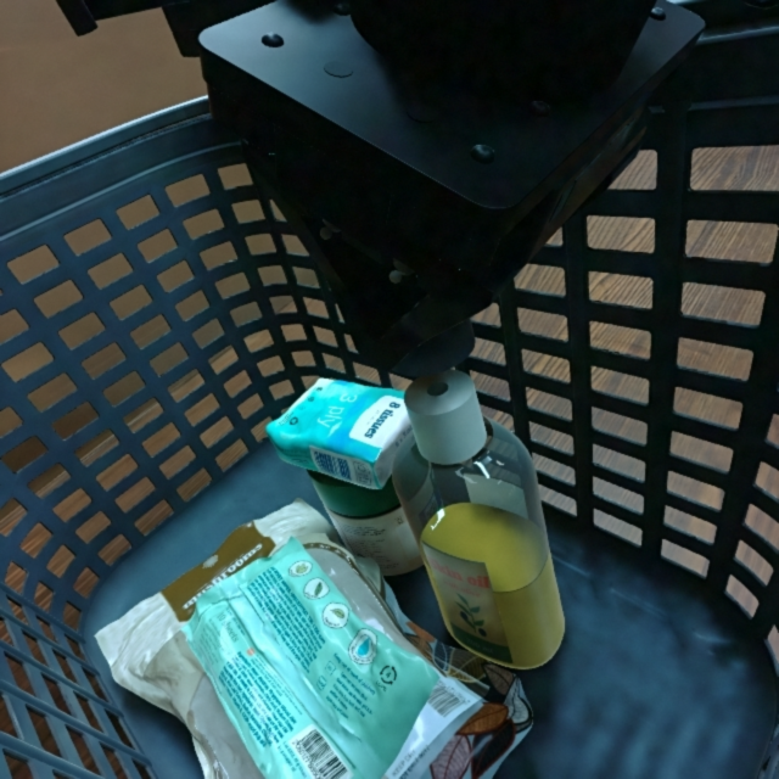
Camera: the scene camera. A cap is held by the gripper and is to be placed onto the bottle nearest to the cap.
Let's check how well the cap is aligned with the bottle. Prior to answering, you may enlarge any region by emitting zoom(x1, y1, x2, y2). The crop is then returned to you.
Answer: zoom(360, 330, 520, 490)
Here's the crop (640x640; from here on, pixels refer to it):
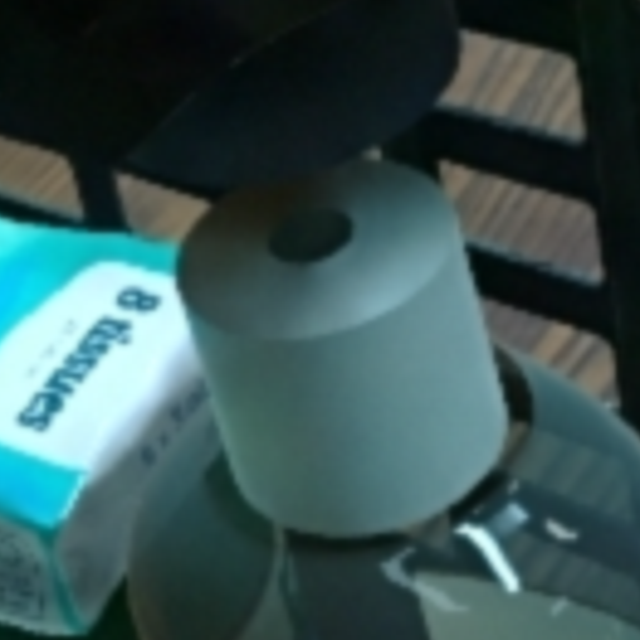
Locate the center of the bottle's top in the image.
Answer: (310, 235)
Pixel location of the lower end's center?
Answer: (281, 75)
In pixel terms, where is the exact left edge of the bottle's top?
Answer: (170, 274)
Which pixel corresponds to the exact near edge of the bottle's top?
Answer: (334, 324)
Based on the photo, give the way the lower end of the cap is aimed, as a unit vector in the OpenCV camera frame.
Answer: [0.27, 0.77, 0.57]
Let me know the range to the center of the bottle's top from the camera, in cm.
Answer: 20.3 cm
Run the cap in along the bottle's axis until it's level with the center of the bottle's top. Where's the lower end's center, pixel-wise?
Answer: (317, 201)
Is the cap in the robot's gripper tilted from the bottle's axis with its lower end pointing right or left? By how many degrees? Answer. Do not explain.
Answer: 0°
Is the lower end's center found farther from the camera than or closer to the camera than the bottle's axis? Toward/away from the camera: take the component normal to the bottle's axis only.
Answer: farther
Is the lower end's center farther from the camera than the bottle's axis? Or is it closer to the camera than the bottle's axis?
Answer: farther
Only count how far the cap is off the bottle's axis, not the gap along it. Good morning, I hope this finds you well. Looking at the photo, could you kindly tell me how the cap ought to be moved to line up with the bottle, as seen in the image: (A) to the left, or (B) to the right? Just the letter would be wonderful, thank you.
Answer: A
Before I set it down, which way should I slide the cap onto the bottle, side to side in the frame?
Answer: Left
